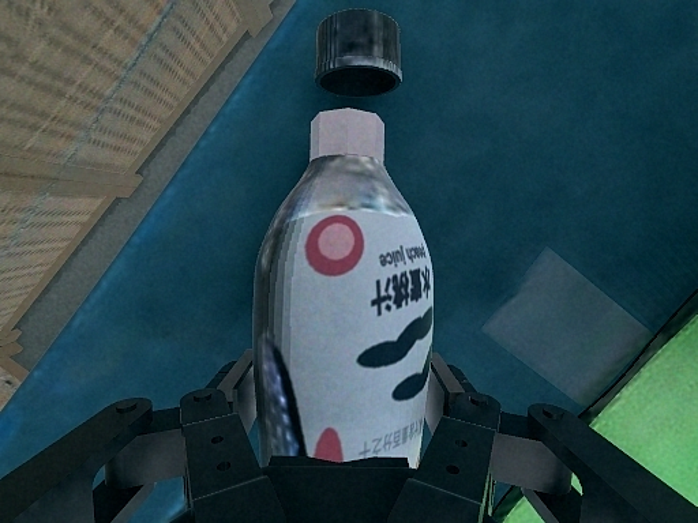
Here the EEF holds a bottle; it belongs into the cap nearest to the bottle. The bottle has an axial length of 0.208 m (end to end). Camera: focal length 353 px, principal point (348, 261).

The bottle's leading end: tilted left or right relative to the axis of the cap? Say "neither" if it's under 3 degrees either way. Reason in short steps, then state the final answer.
Leading end at (347, 123)
50 mm back along its center line: (344, 253)
If it were straight, that would be at (346, 253)
The difference has a component of 1.8 px left
At about 2.55 px/mm, that's 1.8 / 2.55 = 0.7 mm
Its back end leans asin(0.7 / 50) = 1° that way, so its leading end points right
=> neither

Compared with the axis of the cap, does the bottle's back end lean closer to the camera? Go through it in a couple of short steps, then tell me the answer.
If it were straight, the bottle would be seen about 75° from end-on
It's seen about 70° from end-on
Its back end leans 75 - 70 = 5° closer to the camera, so its leading end points farther from the camera
=> yes

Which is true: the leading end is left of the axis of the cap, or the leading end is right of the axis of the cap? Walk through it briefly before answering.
Leading end at (347, 123), cap at (357, 83)
Gap along the axis ≈ 15.7 mm
Pushed straight in, it lands at (348, 79)
Its miss has a component of 9.8 px left
Scale that way ≈ 2.62 px/mm
Offset = 9.8 / 2.62 = 3.7 mm
=> left

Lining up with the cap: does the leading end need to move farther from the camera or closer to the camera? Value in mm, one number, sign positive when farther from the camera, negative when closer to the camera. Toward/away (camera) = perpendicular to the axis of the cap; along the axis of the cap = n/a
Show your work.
Leading end at (347, 123), cap at (357, 83)
Gap along the axis ≈ 15.7 mm
Pushed straight in, it lands at (348, 79)
Its miss has a component of 3.7 px closer to the camera
Scale that way ≈ 1.01 px/mm
Offset = 3.7 / 1.01 = 3.7 mm
=> 3.7
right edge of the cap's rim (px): (396, 83)
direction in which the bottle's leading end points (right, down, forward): [0.02, -1.00, -0.03]
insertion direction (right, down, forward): [0.01, -0.99, -0.12]
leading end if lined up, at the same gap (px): (357, 125)
